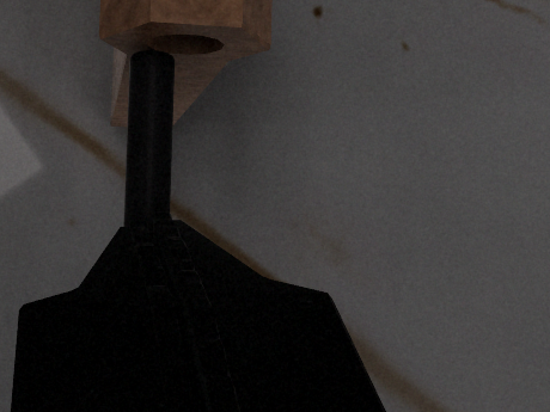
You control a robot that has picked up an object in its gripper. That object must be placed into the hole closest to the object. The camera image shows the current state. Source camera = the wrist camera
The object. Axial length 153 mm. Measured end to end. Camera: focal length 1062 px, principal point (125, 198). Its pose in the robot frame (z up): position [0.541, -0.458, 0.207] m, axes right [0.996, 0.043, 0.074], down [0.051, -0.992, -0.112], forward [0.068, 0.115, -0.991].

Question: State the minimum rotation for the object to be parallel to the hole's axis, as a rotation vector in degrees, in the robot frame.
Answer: [-1, 0, 0]

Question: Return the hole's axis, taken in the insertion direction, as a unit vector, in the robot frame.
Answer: [0.00, 1.00, 0.00]

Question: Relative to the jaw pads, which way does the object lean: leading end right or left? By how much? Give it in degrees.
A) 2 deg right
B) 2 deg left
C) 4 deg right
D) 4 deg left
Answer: A

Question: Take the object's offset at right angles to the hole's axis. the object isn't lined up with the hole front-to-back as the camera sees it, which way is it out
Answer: back, away from the camera

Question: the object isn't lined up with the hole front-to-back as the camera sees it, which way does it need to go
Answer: forward, toward the camera

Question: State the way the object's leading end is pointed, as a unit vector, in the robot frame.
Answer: [-0.01, 1.00, 0.01]

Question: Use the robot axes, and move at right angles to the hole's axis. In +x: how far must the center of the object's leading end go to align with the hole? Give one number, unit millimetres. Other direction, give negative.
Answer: 3.7

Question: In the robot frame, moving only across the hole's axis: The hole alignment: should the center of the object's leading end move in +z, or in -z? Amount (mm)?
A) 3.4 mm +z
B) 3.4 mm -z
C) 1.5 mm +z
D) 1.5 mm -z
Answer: A

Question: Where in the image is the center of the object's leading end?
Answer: (152, 54)

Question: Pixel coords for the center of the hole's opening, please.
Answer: (185, 44)

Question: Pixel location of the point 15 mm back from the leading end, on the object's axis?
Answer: (148, 171)

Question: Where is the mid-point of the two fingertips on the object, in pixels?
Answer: (143, 238)

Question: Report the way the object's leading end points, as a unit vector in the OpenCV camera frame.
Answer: [0.04, -0.99, 0.10]

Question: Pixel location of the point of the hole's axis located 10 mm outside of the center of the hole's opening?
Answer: (182, 124)

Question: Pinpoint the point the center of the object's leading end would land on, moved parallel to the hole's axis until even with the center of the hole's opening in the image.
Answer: (152, 49)
